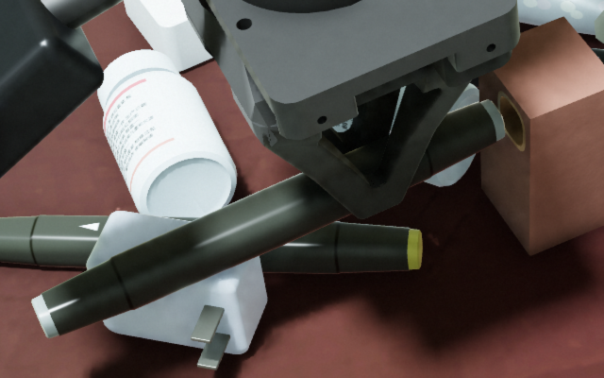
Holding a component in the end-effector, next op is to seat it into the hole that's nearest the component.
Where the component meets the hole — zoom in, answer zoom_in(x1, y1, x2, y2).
zoom_in(420, 50, 550, 180)
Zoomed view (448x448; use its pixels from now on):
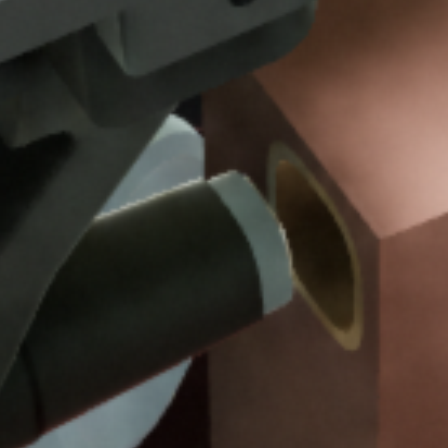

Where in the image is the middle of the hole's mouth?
(314, 246)

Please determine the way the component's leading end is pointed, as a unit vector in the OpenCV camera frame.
[0.91, -0.40, 0.14]

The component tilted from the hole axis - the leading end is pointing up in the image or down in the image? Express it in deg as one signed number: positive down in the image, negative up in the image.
-2

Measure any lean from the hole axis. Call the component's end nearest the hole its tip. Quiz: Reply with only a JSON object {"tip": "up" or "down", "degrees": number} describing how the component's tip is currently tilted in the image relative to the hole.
{"tip": "up", "degrees": 2}

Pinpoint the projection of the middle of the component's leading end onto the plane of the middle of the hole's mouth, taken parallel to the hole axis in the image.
(297, 221)

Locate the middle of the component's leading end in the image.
(266, 234)

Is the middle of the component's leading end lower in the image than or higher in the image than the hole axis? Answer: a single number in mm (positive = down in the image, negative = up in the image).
-2.5

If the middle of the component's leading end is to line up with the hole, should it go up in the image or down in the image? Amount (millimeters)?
Down, 2.5 mm

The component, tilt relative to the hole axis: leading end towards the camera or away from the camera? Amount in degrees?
Towards, 4°

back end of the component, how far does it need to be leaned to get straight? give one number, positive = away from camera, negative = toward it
-4°

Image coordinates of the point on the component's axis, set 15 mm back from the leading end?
(111, 302)

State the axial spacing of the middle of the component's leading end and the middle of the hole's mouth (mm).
3.0 mm
